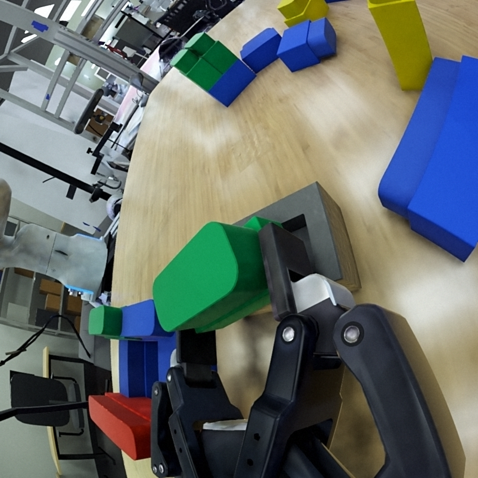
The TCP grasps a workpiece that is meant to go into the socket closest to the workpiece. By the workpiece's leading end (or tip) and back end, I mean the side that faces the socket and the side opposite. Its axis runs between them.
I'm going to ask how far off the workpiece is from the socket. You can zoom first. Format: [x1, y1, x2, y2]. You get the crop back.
[180, 200, 390, 410]
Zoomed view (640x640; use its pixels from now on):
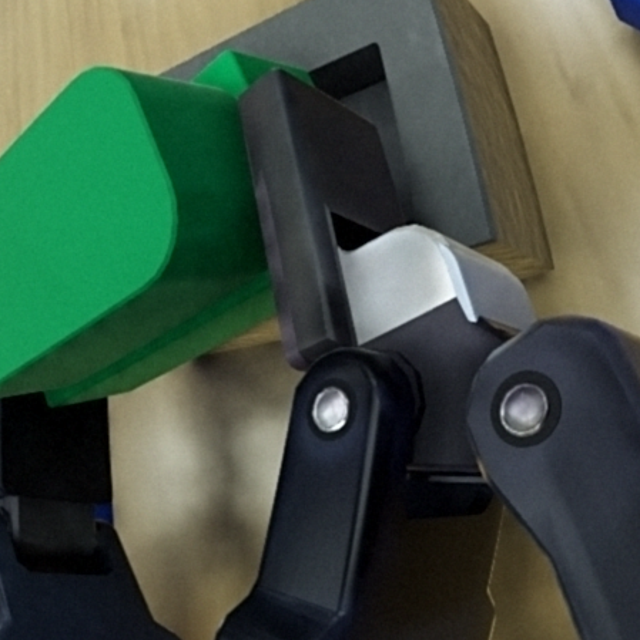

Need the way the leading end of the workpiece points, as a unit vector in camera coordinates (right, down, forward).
[0.68, 0.09, 0.72]

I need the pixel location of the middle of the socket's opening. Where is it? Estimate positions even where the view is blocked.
[242, 183]

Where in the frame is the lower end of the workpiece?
[207, 249]

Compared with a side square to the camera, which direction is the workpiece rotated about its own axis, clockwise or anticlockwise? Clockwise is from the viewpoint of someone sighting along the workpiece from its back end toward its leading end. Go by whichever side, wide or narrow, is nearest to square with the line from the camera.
Anticlockwise

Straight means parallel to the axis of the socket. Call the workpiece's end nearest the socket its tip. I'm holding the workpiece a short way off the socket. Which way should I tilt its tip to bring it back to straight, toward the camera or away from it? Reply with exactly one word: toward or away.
toward

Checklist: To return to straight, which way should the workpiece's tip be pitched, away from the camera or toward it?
The tip should be pitched 2° toward the camera.

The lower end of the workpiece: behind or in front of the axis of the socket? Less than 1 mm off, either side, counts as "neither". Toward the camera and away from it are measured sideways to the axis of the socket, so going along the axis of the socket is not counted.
In front

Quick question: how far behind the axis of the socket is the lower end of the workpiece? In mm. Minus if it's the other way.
-5.3

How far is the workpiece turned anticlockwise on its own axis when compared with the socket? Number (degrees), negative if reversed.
+13

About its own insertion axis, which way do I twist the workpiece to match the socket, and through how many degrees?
Clockwise, through 13 degrees.

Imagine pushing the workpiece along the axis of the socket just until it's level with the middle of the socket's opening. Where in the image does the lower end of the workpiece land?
[242, 257]

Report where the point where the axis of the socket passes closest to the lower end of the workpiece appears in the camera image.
[208, 170]

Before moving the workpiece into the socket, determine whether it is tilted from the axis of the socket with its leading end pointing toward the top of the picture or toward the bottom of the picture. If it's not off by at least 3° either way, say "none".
Up

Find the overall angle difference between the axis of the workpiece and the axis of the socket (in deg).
11°
